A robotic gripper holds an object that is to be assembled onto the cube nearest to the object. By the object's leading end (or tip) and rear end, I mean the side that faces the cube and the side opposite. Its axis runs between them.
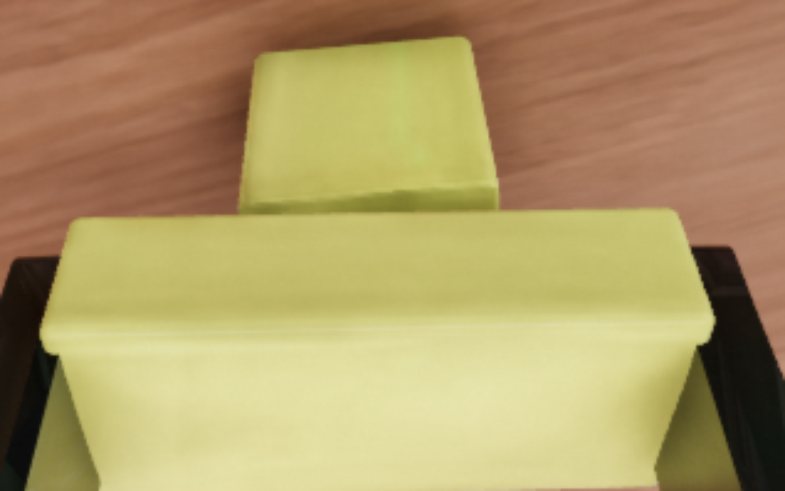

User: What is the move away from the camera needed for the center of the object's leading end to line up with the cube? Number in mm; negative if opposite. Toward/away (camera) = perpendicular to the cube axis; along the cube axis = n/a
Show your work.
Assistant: Leading end at x=376, y=300, cube at x=377, y=287
Gap along the axis ≈ 6.6 mm
Pushed straight on, it lands at x=375, y=256
Its miss has a component of 30.5 px nearer to the camera
Scale that way ≈ 6.14 px/mm
Offset = 30.5 / 6.14 = 5.0 mm
So: 5.0
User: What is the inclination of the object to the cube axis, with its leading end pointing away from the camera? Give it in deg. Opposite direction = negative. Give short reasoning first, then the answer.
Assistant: If it were straight, the object would be seen about 48° from end-on
It's seen about 51° from end-on
Its rear end leans 51 - 48 = 3° further from the camera, so its leading end points nearer to the camera
So: -3
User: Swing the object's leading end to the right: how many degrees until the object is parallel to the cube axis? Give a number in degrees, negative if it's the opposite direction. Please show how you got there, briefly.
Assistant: Leading end at x=376, y=300
10 mm back along its center line: x=378, y=378
If it were straight, that would be at x=378, y=375
The difference has a component of 0.7 px to the left
At about 9.97 px/mm, that's 0.7 / 9.97 = 0.1 mm
Its rear end leans asin(0.1 / 10) = 1° that way, so its leading end points to the right
So: -1
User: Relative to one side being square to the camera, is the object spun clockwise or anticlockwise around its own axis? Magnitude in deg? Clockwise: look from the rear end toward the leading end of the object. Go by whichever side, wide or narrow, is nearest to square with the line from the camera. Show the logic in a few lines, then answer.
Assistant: Across its leading end, its midline runs from x=94, y=304 to x=652, y=295
Square to the camera, that would run from x=95, y=307 to x=653, y=292
So it's rolled about 1° clockwise
So: 1 deg clockwise
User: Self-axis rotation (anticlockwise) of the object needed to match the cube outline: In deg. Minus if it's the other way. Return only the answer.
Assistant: 5
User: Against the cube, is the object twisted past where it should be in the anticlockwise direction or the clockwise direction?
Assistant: clockwise
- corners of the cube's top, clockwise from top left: x=229, y=204, x=501, y=181, x=505, y=358, x=270, y=377
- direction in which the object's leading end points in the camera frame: [-0.03, -0.64, 0.77]
